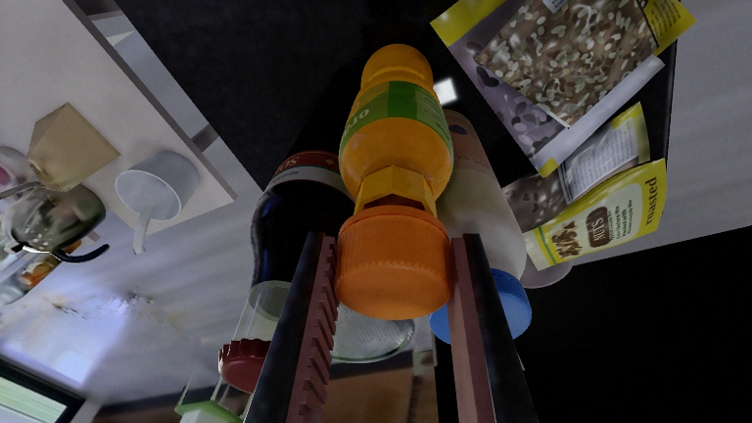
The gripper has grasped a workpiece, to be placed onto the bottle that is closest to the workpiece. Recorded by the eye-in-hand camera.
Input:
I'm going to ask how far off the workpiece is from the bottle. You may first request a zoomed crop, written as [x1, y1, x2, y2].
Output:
[310, 150, 470, 310]
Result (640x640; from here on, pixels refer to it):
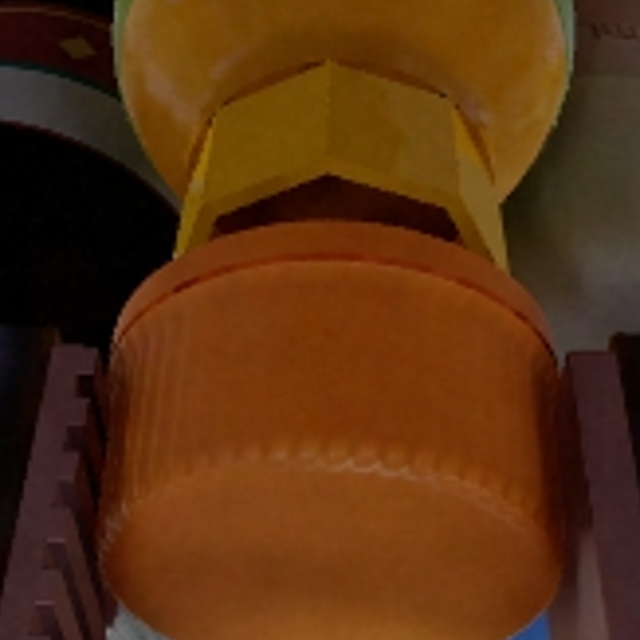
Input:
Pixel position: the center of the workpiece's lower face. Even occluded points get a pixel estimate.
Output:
(331, 369)
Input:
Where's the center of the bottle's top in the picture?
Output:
(336, 300)
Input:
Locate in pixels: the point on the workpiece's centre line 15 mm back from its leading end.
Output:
(328, 554)
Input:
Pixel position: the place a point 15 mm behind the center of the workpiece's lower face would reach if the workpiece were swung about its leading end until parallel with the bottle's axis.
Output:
(328, 530)
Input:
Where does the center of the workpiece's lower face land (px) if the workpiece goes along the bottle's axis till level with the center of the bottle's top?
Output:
(333, 300)
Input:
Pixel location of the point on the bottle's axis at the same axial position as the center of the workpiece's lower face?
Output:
(335, 368)
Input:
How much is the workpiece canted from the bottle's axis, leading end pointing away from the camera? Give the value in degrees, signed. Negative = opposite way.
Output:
-10
